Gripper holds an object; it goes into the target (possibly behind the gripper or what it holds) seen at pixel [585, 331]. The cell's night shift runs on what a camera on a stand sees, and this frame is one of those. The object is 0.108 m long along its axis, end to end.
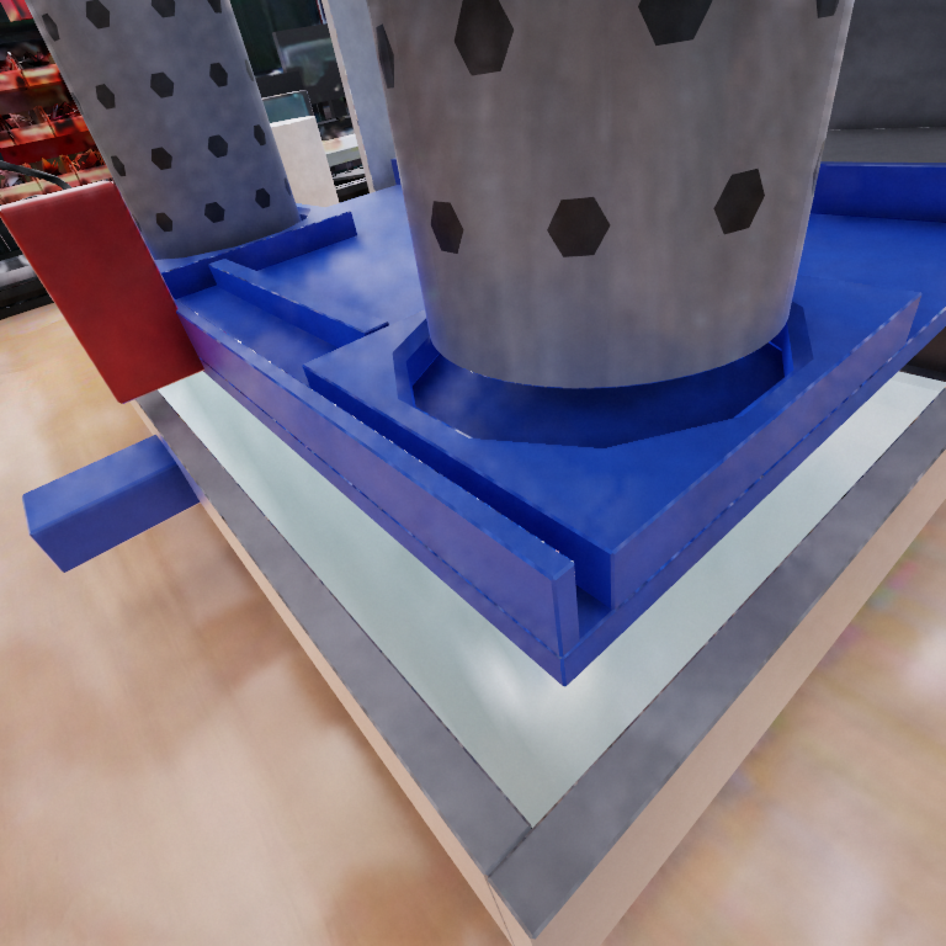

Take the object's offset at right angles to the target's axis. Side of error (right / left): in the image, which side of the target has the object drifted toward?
Right
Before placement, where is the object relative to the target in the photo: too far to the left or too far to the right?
It's too far to the right.
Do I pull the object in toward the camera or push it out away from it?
Pull it in toward the camera, 3.7 mm.
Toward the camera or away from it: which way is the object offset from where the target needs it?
Away
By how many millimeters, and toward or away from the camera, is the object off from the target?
3.7 mm away from the camera.
